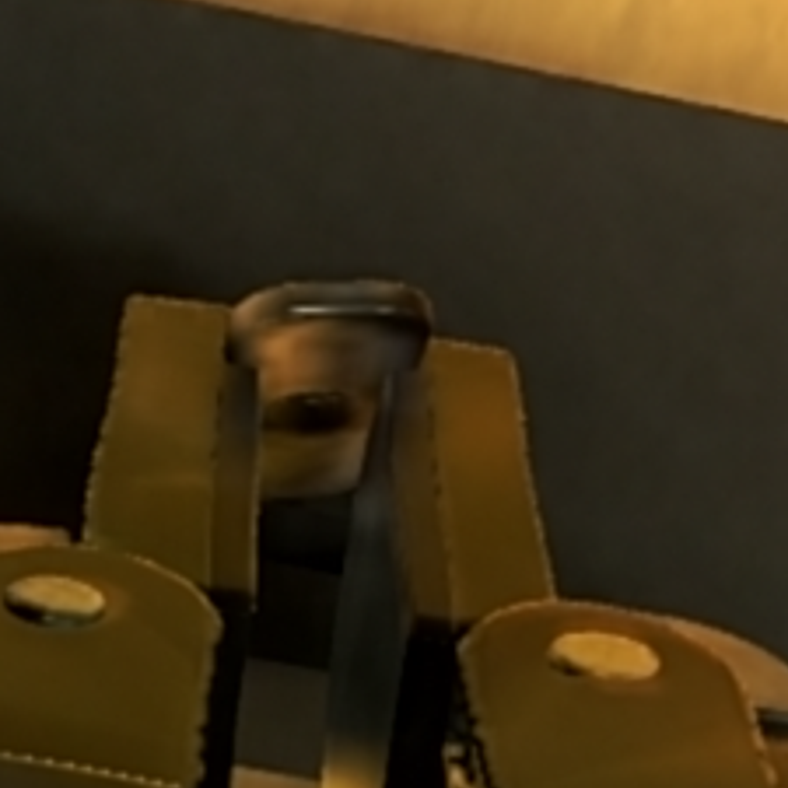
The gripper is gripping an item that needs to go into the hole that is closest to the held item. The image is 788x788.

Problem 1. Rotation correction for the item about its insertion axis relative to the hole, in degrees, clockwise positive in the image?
+13

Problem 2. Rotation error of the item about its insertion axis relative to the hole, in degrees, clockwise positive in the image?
-13

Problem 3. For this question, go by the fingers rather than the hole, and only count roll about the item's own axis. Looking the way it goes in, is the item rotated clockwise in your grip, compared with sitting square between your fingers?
No

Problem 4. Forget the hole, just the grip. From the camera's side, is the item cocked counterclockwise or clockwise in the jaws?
counterclockwise
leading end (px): (280, 484)
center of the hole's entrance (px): (312, 540)
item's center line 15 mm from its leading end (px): (314, 381)
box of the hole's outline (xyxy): [205, 492, 417, 587]
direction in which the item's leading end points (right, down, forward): [-0.19, 0.45, 0.87]

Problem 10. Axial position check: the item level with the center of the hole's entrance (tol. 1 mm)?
no
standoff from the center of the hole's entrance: 6.7 mm
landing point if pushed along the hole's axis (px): (265, 525)
